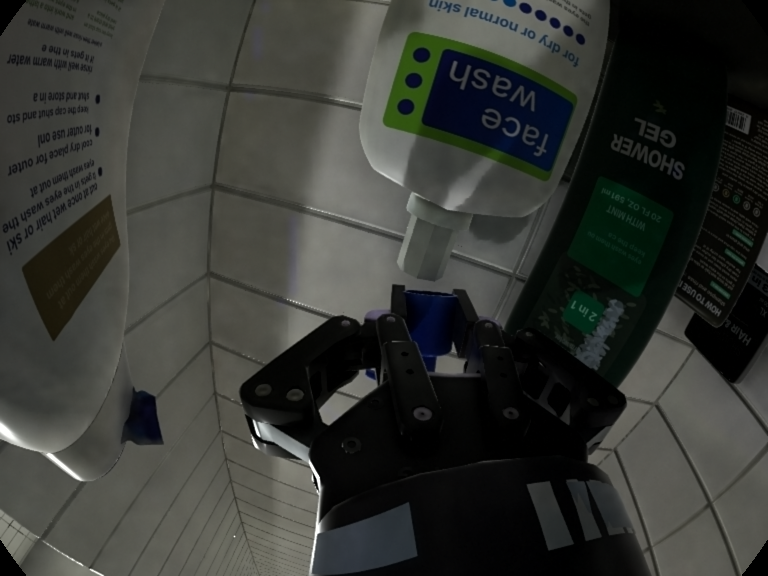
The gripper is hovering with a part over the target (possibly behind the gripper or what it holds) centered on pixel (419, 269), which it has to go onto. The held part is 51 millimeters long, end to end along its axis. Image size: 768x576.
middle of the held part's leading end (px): (430, 292)
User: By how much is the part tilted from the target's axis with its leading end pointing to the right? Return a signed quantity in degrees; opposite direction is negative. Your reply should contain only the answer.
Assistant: -15
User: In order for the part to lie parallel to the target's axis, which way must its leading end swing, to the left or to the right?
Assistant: right
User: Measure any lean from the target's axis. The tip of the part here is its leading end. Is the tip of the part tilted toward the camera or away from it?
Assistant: away
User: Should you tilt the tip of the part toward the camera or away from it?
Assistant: toward
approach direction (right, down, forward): [0.26, -0.86, -0.44]
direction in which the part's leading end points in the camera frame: [0.07, -0.99, -0.07]
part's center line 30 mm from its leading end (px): (424, 347)
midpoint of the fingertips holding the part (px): (426, 303)
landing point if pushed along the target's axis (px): (436, 276)
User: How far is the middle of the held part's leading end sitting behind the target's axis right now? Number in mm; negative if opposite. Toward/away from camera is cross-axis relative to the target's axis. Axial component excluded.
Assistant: -2
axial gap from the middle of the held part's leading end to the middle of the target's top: 10 mm
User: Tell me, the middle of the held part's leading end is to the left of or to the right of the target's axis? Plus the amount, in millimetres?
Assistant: right, 9 mm
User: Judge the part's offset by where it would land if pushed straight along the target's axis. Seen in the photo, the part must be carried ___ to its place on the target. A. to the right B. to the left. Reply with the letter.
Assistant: B
